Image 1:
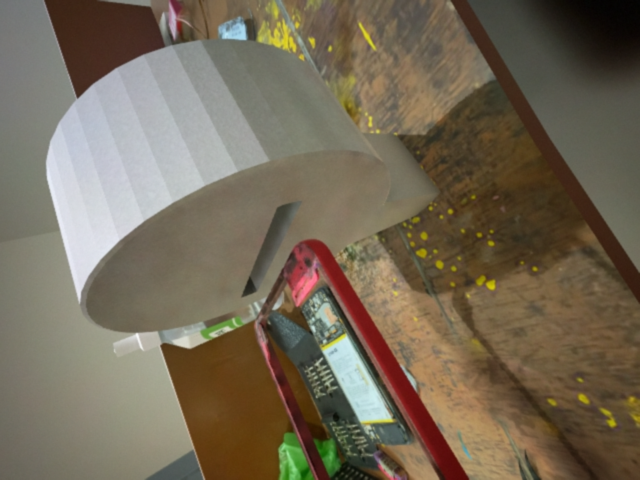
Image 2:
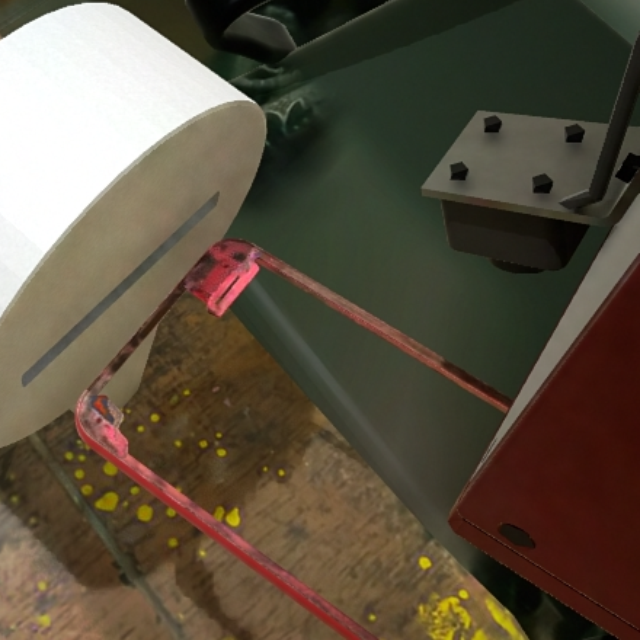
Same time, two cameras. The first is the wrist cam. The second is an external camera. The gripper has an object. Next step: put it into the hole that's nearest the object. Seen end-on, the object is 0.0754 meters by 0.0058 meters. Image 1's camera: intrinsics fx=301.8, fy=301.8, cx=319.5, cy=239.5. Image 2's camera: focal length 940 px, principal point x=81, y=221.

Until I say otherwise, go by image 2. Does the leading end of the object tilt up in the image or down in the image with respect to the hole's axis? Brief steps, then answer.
Leading end at x=148, y=320
50 mm back along its center line: x=309, y=428
If it were straight, that would be at x=295, y=448
The difference has a component of 24.5 px up in the image
At about 4.0 px/mm, that's 24.5 / 4.0 = 6.1 mm
Its tail end leans asin(6.1 / 50) = 7° that way, so its leading end points down in the image
=> Down
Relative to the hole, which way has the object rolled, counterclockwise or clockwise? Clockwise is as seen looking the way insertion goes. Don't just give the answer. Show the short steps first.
Across its leading end, its midline runs from x=70, y=409 to x=216, y=240
Matched to the hole, that would run from x=71, y=414 to x=217, y=234
So it's rolled about 5° clockwise
=> Clockwise
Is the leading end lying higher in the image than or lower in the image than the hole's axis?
Lower
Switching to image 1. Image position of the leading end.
x=276, y=286
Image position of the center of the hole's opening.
x=264, y=260
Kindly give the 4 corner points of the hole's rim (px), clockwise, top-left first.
x=277, y=205, x=303, y=199, x=257, y=291, x=240, y=298
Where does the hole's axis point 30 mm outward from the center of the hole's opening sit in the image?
x=298, y=327
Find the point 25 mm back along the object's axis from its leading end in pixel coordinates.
x=304, y=343
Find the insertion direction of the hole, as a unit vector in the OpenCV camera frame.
[-0.48, -0.82, 0.31]
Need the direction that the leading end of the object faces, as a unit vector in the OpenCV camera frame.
[-0.47, -0.77, 0.43]
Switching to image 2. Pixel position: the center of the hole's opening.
x=125, y=285
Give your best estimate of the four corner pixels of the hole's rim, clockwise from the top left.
x=20, y=376, x=220, y=188, x=217, y=204, x=23, y=388
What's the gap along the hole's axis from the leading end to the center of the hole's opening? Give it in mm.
11.3 mm
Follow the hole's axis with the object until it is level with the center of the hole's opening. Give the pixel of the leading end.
x=117, y=293
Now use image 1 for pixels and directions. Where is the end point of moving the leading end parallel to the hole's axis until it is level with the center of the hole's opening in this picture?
x=265, y=263
